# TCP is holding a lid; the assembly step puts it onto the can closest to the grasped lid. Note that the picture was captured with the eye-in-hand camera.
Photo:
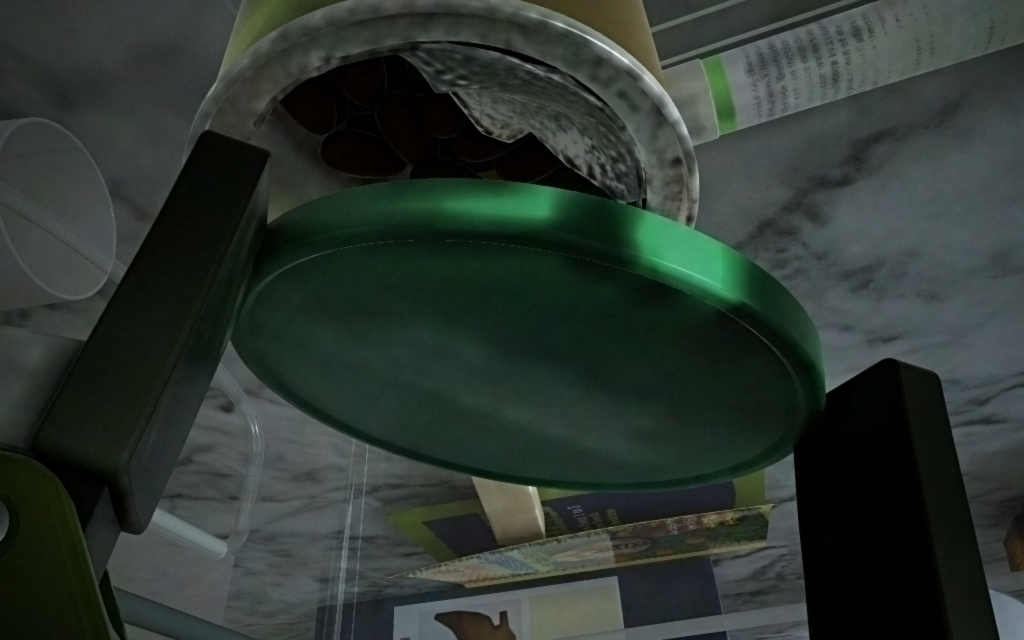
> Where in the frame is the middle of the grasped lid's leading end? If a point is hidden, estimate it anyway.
[520, 364]

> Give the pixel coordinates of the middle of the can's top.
[448, 236]

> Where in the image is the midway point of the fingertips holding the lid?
[584, 240]

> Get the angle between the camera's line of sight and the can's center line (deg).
46.3°

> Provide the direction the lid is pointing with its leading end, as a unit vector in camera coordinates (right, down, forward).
[0.16, -0.87, 0.47]

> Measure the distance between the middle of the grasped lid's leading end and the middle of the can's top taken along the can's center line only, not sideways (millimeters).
26.1 mm

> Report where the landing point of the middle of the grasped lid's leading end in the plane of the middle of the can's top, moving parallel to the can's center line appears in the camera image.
[512, 240]

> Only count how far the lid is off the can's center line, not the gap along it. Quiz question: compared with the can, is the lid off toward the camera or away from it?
Away from it

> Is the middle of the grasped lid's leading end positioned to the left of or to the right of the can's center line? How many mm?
Right, 11.2 mm

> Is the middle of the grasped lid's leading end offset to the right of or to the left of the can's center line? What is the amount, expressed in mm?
Right, 11.2 mm

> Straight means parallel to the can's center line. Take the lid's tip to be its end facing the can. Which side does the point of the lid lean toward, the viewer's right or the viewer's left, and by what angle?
The viewer's right, 11.7°

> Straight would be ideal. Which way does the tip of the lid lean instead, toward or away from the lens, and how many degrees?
Toward the lens, 8.7°
